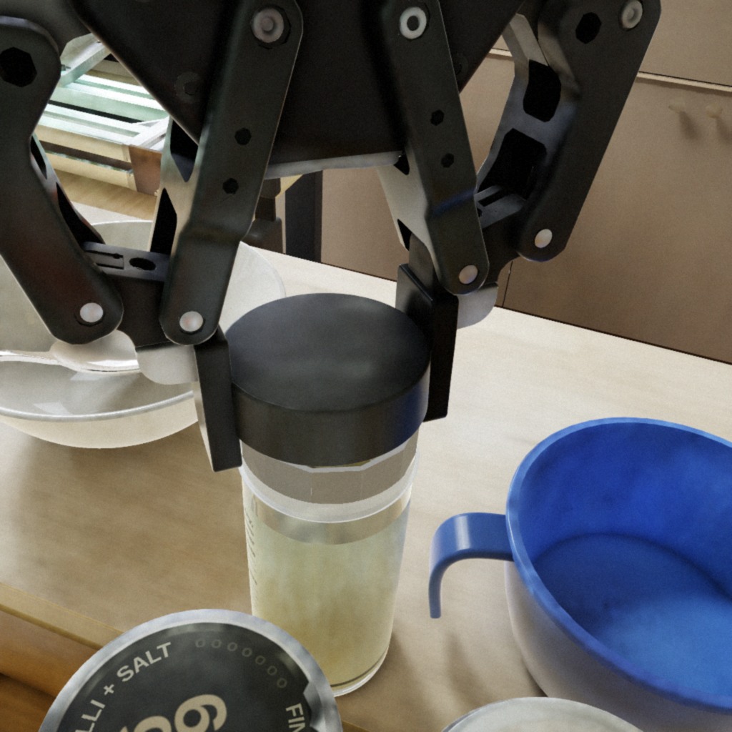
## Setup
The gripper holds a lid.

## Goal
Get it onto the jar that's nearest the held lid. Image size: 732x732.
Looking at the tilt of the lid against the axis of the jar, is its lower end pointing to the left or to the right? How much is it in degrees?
Right, 2°
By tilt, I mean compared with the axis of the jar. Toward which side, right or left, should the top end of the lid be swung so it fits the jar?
right
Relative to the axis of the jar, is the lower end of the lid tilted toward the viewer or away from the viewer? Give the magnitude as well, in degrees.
Toward, 4°
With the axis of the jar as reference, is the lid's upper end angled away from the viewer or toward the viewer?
Away
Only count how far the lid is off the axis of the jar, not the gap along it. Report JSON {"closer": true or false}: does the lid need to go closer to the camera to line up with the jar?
{"closer": true}
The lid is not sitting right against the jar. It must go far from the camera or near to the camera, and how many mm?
Near to the camera, by 1.5 mm.
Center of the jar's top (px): (329, 406)
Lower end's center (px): (325, 396)
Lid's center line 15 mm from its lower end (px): (324, 346)
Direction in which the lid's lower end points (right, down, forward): [-0.02, 0.82, 0.58]
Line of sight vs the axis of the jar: 48°
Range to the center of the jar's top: 18.2 cm
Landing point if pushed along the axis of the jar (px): (325, 402)
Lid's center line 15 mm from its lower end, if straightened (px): (326, 348)
